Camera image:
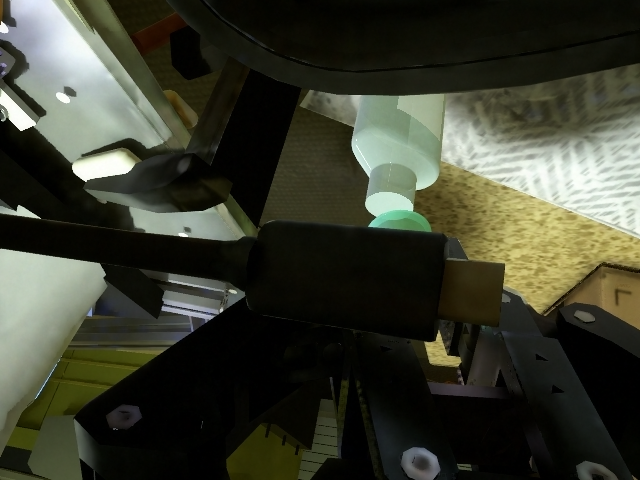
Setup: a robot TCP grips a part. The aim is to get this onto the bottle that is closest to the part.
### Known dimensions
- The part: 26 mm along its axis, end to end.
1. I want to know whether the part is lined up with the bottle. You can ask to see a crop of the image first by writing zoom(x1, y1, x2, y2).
zoom(310, 140, 460, 290)
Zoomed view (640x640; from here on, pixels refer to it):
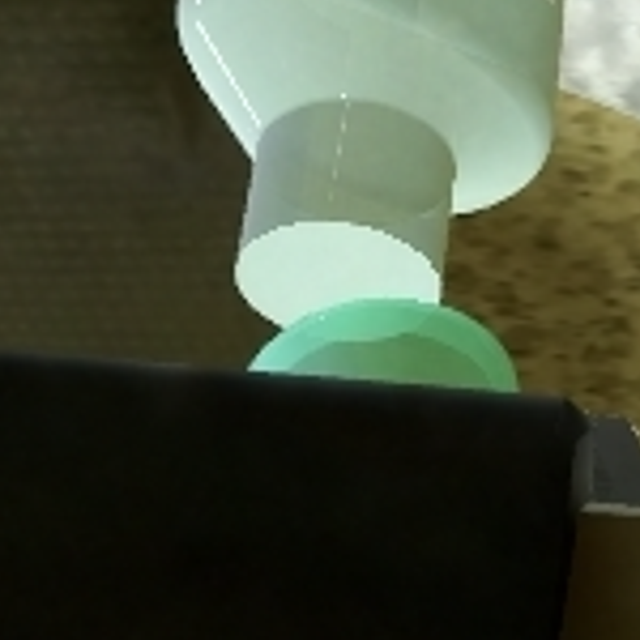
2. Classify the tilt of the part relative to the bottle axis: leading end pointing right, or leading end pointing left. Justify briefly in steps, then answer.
Leading end at (376, 401)
10 mm back along its center line: (387, 488)
If it were straight, that would be at (362, 508)
The difference has a component of 21.4 px right
At about 12.91 px/mm, that's 21.4 / 12.91 = 1.7 mm
Its back end leans asin(1.7 / 10) = 10° that way, so its leading end points left
=> Left
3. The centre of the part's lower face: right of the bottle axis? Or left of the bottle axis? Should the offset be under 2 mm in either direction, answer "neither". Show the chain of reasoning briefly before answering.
Leading end at (376, 401), bottle at (337, 283)
Gap along the axis ≈ 13.1 mm
Pushed straight on, it lands at (394, 270)
Its miss has a component of 54.7 px right
Scale that way ≈ 11.9 px/mm
Offset = 54.7 / 11.9 = 4.6 mm
=> Right
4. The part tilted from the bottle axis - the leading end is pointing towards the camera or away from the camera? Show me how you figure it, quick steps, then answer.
If it were straight, the part would be seen about 58° from end-on
It's seen about 43° from end-on
Its back end leans 58 - 43 = 15° towards the camera, so its leading end points away from the camera
=> Away
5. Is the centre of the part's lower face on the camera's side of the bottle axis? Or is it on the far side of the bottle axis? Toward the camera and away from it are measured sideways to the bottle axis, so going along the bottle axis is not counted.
Camera's side
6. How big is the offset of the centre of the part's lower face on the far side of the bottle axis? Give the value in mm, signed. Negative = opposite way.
-3.1
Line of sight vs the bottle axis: 55 deg
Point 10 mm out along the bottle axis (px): (322, 381)
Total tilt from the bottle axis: 19 deg
